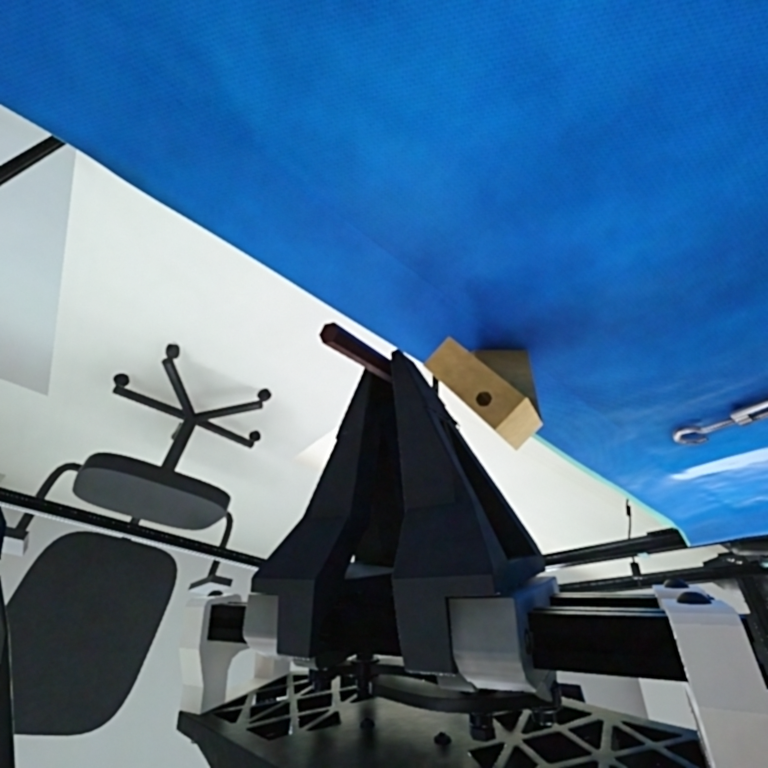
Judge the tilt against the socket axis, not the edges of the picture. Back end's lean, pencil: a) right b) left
b
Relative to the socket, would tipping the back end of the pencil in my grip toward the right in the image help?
Yes
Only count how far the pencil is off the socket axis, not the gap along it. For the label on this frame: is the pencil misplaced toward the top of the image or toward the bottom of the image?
Bottom
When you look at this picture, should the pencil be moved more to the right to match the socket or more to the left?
right
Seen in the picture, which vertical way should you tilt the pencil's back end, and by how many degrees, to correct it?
Up, 2°
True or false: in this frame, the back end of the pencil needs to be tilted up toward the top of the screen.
True
